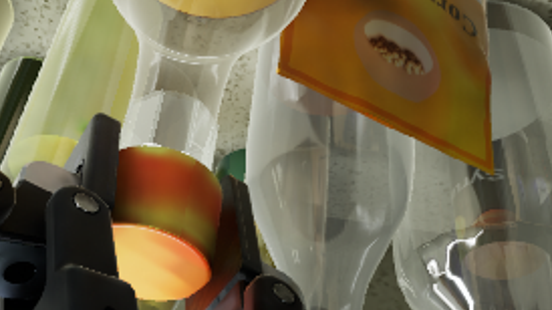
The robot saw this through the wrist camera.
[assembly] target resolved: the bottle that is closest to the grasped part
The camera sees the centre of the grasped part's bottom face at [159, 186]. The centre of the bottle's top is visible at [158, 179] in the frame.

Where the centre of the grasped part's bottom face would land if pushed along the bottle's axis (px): [162, 169]
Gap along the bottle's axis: 0.54 cm
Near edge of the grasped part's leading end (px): [168, 145]
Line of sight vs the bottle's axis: 50°
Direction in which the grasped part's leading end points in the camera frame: [0.22, -0.78, 0.58]
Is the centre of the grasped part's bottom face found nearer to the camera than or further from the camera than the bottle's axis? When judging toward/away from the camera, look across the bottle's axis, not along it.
Nearer
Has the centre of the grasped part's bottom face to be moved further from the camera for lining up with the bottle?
Yes
